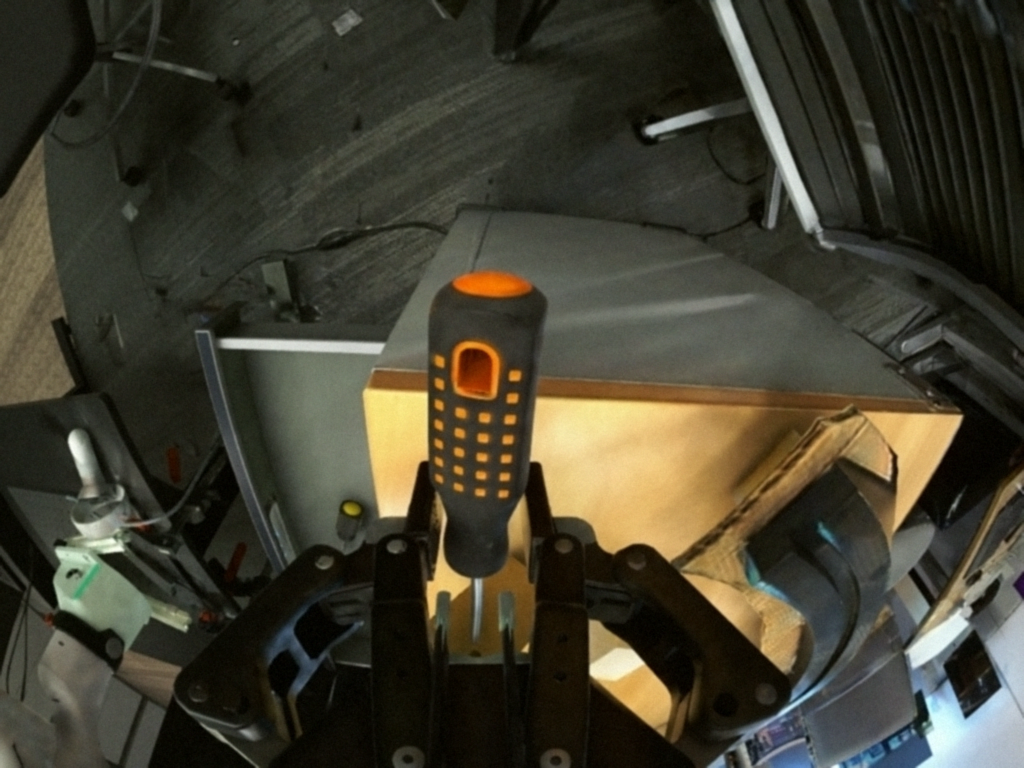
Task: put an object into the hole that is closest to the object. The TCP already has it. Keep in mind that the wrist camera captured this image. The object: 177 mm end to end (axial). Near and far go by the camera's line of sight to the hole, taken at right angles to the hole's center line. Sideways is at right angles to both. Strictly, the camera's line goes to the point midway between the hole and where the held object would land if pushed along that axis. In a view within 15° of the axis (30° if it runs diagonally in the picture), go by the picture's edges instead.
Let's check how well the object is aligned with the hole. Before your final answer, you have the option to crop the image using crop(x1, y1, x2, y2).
crop(430, 590, 530, 690)
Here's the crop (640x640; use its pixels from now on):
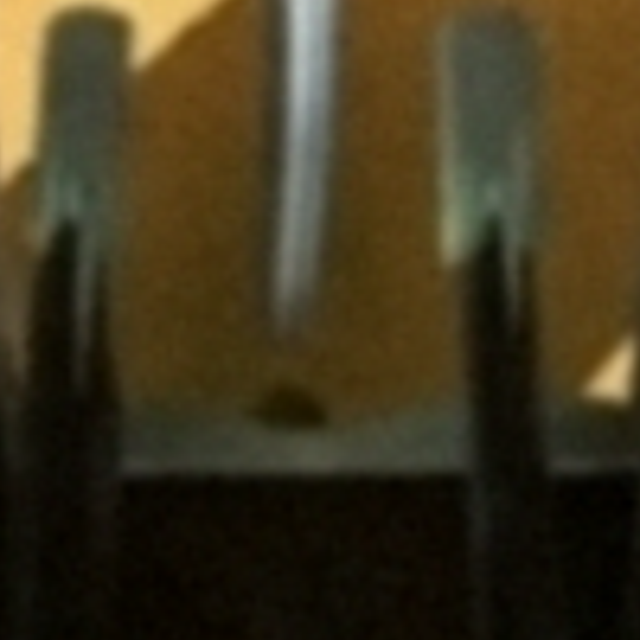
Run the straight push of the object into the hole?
No. Swing the object's tail end 16° right and 12° farther from the camera, pivoting on its leading end. Shift the object 4.7 mm right and 3.6 mm closer to the camera. Then guide it straight in.
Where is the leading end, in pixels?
[281, 343]
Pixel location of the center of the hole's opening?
[290, 419]
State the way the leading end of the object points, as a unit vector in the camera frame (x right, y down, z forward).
[-0.08, 0.87, 0.48]
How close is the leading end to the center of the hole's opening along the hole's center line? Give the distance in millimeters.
2.1 mm
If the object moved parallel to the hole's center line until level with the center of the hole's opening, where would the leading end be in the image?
[271, 353]
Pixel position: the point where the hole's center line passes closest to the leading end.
[300, 409]
